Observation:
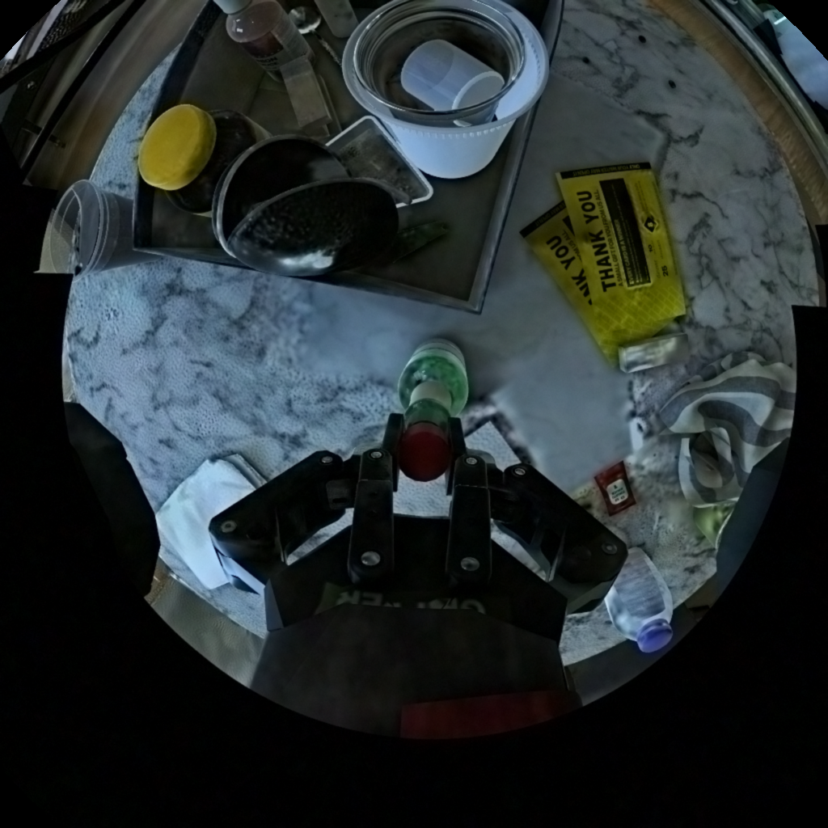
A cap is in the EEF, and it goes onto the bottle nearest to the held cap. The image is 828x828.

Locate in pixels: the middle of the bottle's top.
(424, 437)
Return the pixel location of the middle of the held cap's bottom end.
(423, 446)
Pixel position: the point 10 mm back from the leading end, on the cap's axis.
(423, 453)
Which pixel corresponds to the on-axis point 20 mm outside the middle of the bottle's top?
(421, 456)
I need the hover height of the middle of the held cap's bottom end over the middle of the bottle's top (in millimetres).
2 mm
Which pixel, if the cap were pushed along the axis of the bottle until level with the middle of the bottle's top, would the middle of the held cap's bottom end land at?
(424, 444)
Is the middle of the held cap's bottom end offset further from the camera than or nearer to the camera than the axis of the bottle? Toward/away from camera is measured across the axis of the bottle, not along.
further
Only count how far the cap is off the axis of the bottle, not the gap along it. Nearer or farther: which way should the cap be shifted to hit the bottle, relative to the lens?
Nearer
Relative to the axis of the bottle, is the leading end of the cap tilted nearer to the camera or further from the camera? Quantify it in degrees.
further, 4.4 degrees
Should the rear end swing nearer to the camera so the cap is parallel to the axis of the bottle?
no
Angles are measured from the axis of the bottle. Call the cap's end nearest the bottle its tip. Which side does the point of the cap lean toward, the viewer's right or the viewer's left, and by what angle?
The viewer's left, 2.9°
